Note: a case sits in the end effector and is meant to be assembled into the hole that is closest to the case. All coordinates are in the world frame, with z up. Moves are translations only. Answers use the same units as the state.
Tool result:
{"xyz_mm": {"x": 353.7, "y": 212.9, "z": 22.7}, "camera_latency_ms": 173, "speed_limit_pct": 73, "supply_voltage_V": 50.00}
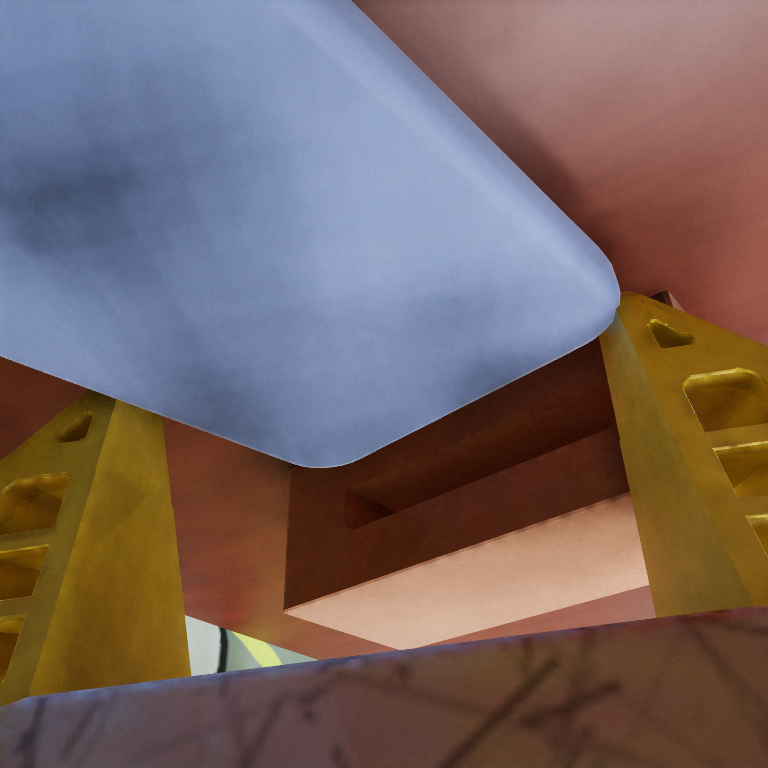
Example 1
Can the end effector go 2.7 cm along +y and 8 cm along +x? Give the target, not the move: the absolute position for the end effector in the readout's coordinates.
{"x": 433.7, "y": 239.9, "z": 22.7}
